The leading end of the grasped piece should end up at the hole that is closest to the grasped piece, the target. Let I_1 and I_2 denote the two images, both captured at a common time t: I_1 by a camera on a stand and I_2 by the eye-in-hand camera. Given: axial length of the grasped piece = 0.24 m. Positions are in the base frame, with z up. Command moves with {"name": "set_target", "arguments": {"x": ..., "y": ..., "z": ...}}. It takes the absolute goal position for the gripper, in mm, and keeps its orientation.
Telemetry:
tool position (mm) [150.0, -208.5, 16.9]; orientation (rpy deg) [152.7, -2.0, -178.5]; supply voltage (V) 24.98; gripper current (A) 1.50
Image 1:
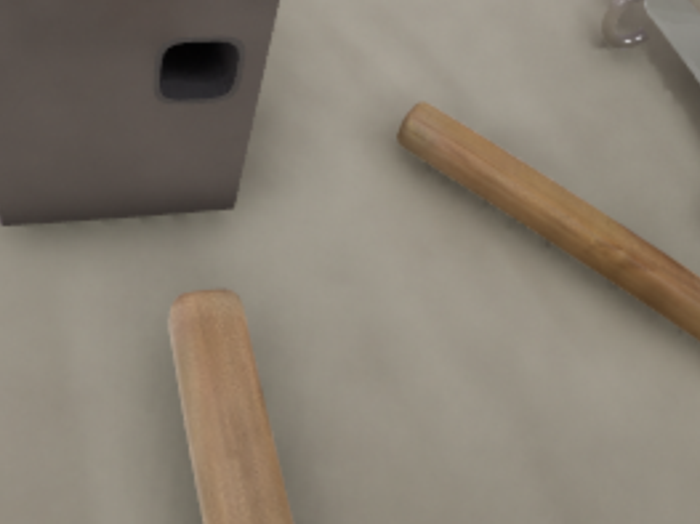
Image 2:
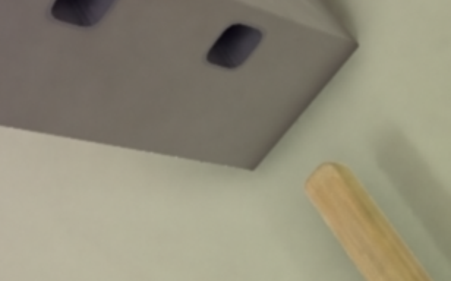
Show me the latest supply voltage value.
24.98 V
